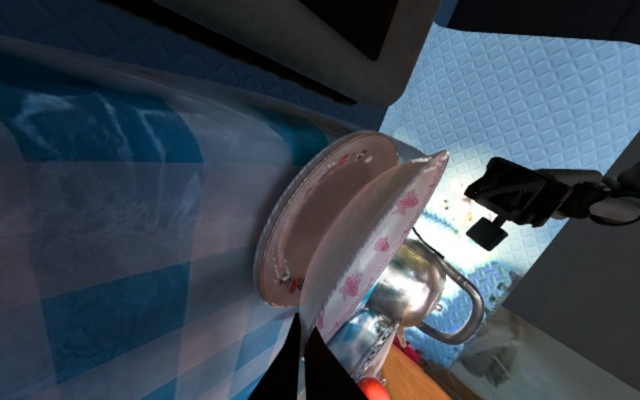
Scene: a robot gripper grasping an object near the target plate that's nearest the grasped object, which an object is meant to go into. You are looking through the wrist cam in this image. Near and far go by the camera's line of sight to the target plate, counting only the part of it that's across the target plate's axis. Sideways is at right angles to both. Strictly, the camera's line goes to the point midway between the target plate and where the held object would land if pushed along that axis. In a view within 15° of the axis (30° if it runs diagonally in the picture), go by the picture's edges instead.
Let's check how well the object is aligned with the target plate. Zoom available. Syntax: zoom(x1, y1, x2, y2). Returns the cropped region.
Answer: zoom(150, 60, 490, 400)
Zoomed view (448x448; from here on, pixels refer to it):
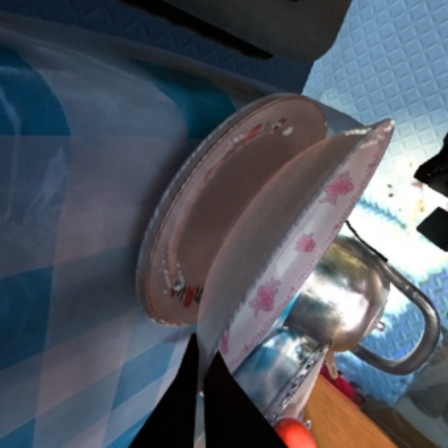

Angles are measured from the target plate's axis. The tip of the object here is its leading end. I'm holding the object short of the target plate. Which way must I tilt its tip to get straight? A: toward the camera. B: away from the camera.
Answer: B

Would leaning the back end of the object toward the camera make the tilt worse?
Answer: No

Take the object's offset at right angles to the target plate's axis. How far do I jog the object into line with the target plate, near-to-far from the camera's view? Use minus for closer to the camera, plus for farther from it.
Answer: +9.5 mm

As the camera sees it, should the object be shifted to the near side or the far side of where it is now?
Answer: the far side

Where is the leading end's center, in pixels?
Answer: (261, 226)

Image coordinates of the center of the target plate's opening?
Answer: (252, 224)

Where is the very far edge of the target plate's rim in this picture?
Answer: (282, 244)

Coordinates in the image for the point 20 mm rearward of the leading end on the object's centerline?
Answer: (287, 245)

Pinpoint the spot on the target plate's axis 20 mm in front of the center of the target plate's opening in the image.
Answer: (275, 240)

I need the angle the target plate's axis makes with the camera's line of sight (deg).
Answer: 66

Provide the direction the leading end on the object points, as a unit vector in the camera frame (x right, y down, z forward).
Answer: [-0.74, -0.51, 0.44]

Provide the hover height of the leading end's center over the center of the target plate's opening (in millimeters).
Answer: 10.3

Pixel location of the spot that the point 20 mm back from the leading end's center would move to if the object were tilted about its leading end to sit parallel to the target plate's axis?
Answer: (286, 244)

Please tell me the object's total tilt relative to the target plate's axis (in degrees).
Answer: 7
